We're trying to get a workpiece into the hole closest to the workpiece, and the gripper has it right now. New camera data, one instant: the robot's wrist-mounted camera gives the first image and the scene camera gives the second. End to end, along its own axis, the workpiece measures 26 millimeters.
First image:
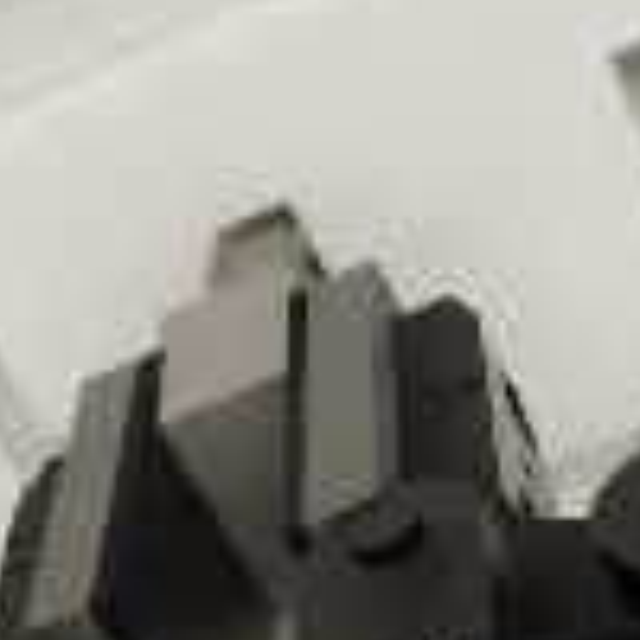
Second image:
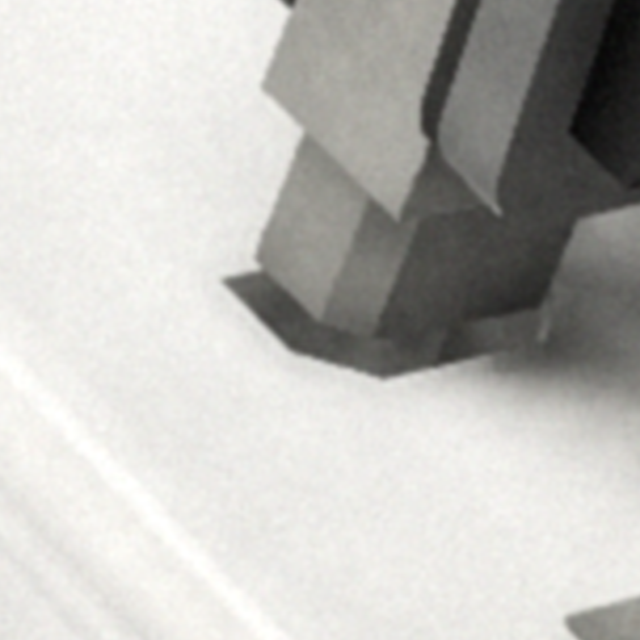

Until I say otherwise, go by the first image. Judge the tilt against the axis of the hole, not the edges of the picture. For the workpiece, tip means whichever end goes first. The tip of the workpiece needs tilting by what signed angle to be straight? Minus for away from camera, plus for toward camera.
-4°
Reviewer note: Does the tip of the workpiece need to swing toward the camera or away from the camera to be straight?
The tip needs to swing 4° away from the camera.
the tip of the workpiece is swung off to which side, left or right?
left
